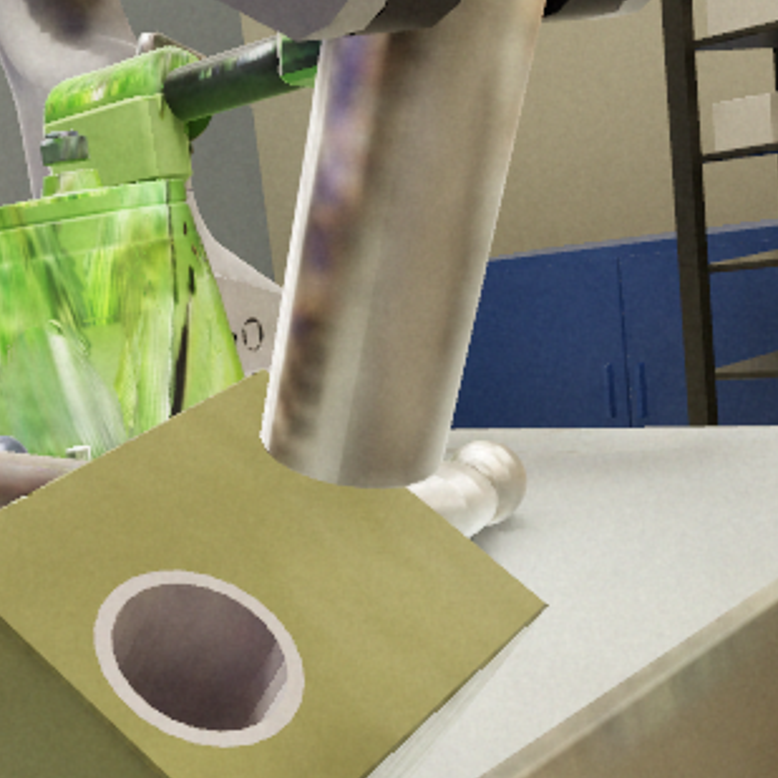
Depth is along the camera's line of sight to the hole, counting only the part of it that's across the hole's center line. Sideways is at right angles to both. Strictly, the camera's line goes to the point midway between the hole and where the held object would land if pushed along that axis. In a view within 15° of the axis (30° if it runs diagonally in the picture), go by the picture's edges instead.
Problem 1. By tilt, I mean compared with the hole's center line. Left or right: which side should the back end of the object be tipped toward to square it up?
Right

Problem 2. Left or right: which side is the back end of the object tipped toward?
Left

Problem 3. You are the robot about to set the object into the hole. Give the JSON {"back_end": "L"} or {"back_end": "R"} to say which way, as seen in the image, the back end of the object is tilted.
{"back_end": "L"}

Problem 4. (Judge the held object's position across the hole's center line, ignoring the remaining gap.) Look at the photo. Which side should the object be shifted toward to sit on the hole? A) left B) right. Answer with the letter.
A

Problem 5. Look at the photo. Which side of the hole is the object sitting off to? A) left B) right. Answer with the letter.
B

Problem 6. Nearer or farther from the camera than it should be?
farther

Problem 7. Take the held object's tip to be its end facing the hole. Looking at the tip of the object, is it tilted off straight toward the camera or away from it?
Toward

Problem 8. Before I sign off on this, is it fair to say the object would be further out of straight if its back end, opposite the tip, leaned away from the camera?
Yes

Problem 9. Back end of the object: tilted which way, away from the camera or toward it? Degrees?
Away from the camera, 13°
